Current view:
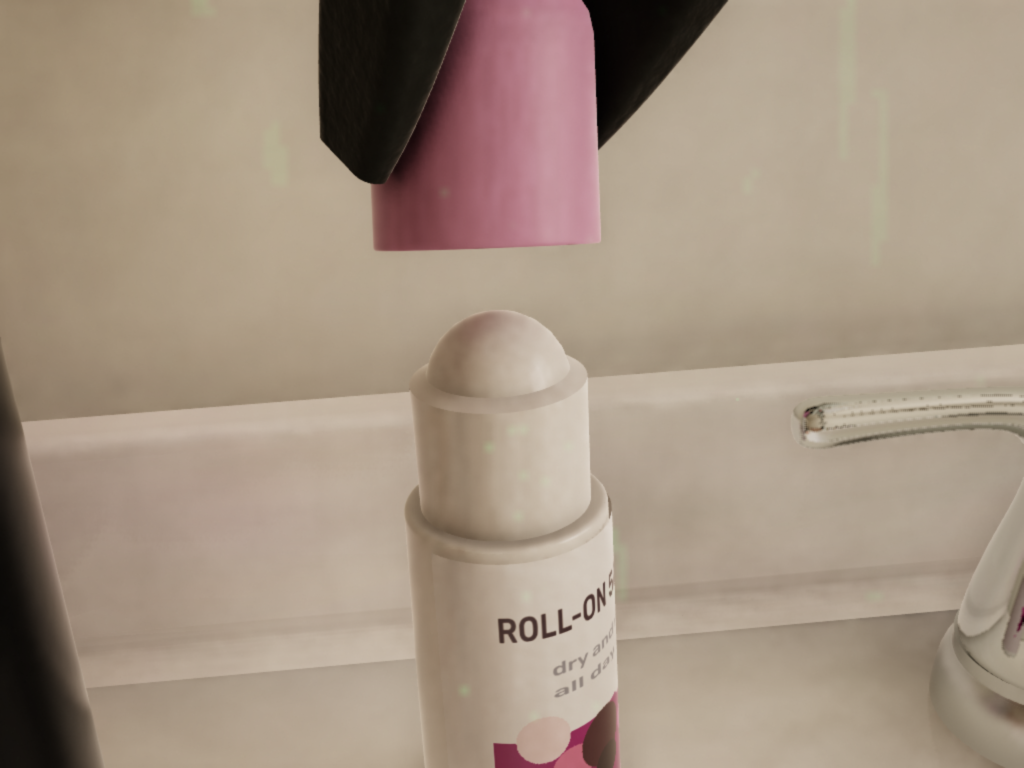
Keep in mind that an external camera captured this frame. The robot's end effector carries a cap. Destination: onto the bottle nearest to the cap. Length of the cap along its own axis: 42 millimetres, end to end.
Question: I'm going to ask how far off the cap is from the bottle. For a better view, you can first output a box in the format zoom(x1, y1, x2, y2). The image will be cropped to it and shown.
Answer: zoom(210, 0, 650, 440)
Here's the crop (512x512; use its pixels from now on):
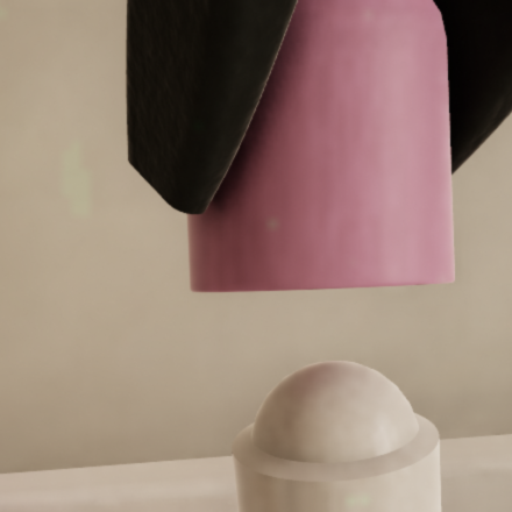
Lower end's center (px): (322,287)
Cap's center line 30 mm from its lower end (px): (314,65)
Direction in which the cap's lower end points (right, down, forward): [0.04, 0.99, 0.14]
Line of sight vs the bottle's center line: 71°
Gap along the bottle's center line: 1.17 cm
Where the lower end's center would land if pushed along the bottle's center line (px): (327,366)
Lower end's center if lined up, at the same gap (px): (325,286)

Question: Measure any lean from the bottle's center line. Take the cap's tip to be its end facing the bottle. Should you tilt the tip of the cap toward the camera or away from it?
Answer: away

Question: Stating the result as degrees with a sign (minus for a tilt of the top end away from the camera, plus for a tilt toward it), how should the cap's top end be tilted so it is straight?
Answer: +14°

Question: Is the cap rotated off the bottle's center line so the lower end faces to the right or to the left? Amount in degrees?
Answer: Left, 1°

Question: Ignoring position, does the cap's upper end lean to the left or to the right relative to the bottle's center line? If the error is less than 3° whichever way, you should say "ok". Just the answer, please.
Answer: ok

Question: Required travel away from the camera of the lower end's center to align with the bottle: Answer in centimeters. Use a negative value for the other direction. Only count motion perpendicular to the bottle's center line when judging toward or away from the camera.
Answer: +0.03

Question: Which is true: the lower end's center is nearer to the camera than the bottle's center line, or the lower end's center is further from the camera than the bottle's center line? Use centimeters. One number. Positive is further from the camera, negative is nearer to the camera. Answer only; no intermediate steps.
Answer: -0.03
